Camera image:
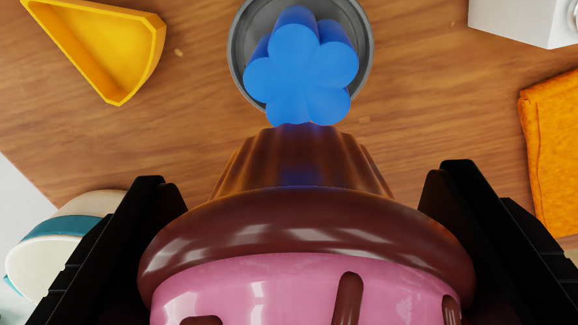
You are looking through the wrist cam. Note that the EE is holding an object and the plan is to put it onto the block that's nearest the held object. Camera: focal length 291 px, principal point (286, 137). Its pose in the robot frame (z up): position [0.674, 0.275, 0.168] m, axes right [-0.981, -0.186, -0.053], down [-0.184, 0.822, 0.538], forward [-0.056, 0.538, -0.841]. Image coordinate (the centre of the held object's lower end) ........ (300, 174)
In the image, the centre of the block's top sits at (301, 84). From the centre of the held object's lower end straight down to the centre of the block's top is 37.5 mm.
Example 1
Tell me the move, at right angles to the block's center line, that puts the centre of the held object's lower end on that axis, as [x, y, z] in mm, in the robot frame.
[1.6, -6.6, 0.0]
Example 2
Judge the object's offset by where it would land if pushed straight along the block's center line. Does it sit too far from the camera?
Yes.
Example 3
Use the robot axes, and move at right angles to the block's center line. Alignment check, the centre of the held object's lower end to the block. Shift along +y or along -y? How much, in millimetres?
-y, 7 mm
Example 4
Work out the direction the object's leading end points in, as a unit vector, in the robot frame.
[0.06, -0.17, -0.98]
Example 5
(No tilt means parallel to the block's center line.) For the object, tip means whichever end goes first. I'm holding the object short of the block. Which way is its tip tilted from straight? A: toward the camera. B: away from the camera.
A
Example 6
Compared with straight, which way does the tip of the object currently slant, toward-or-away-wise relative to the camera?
Toward the camera
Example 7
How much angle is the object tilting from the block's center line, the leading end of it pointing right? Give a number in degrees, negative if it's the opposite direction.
-1
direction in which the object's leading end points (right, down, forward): [0.03, -0.68, 0.73]
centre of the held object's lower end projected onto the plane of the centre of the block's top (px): (301, 103)
